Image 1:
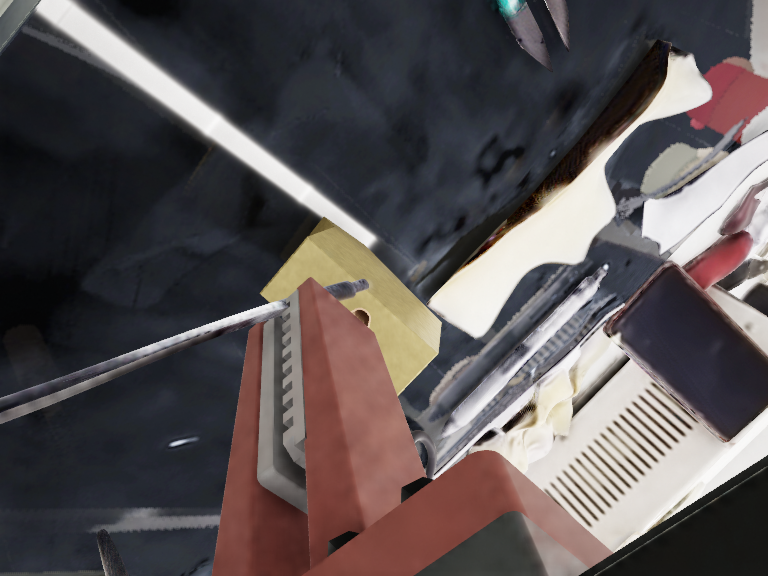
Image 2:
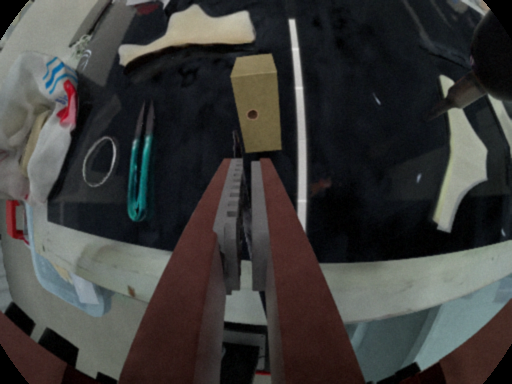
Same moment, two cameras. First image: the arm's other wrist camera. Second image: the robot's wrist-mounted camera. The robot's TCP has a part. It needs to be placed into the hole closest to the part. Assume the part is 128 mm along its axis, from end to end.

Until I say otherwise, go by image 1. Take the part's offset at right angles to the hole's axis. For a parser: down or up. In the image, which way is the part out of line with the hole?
up

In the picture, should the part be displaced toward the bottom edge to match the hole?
Yes

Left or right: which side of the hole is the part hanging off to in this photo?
right

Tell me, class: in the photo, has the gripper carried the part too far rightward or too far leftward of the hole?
It has carried it too far rightward.

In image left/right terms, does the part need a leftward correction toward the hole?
Yes

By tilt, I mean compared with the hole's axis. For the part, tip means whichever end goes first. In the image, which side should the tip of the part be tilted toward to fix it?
Left

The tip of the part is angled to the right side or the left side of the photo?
It is angled to the right side.

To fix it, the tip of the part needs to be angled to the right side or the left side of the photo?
It needs to be angled to the left side.
